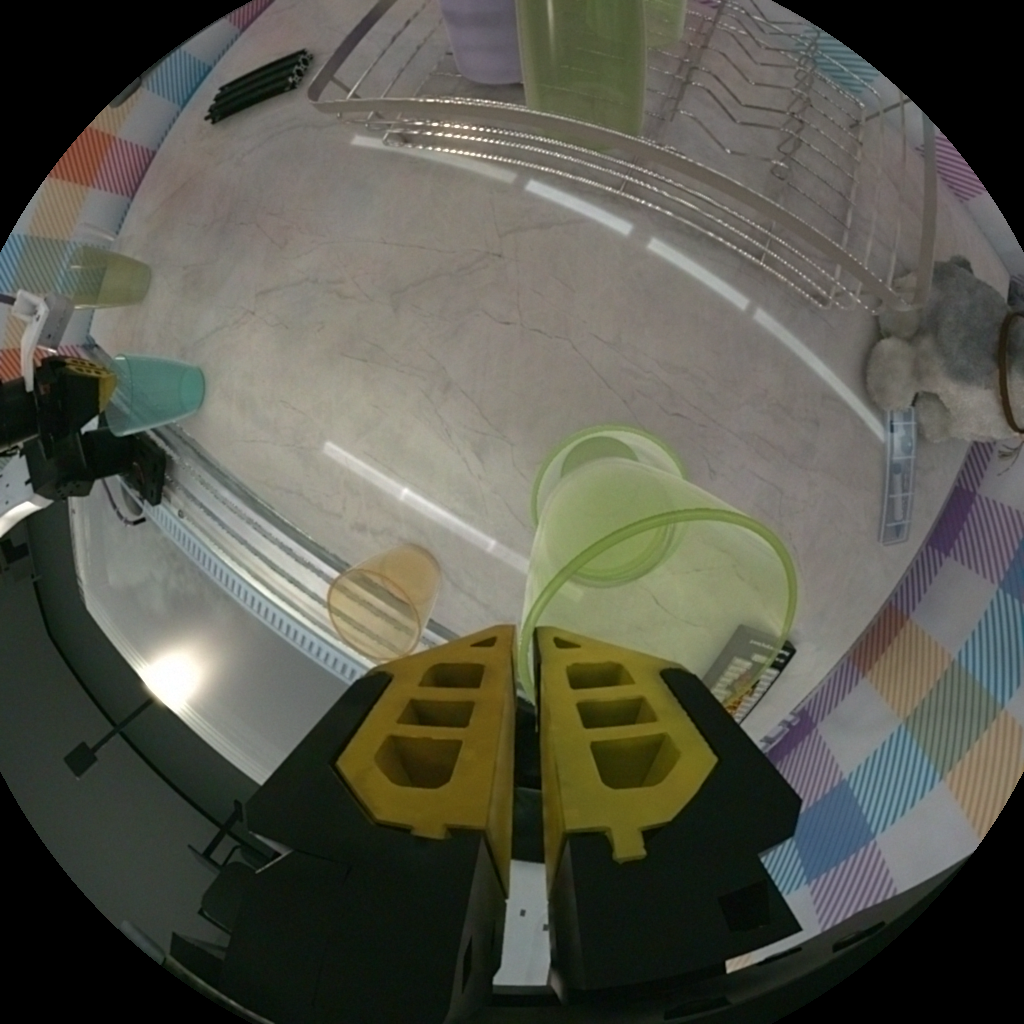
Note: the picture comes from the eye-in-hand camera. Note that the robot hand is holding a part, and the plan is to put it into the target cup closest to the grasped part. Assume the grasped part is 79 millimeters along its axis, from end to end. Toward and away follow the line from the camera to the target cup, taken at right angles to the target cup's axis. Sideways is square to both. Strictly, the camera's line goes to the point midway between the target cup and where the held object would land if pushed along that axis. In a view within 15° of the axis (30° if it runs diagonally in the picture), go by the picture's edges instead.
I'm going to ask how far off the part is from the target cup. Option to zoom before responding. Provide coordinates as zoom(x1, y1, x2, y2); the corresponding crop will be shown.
zoom(390, 310, 790, 710)
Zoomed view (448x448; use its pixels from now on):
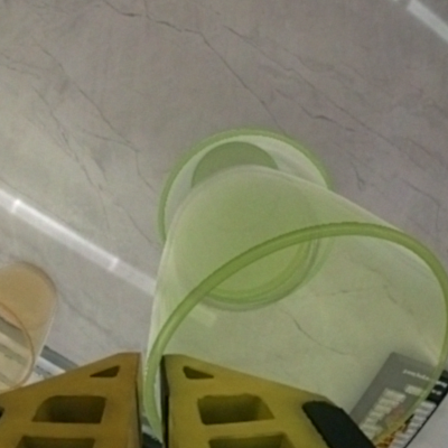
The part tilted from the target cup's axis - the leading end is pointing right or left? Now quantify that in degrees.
5° left
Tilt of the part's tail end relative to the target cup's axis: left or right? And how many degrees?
5° right
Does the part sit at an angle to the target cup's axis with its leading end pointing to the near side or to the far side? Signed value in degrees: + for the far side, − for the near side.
-9
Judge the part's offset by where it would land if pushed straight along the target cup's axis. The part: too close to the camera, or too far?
Too close
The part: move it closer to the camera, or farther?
Farther
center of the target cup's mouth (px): (250,222)
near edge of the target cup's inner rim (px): (222,139)
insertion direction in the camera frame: [0.15, -0.27, 0.95]
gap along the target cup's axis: 0.0367 m
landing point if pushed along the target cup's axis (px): (235,210)
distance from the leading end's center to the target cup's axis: 0.0087 m
